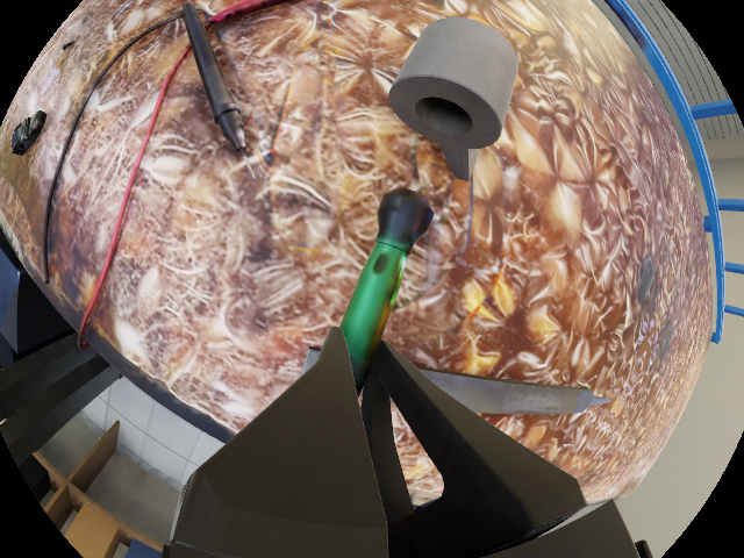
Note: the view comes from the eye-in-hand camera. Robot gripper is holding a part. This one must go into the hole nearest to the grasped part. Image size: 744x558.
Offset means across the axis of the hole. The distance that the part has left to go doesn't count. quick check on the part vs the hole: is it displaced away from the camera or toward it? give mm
away from the camera, 5.0 mm
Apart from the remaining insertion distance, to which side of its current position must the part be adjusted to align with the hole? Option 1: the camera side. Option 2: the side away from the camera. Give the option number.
1
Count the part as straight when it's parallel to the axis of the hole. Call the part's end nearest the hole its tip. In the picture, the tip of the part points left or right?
left
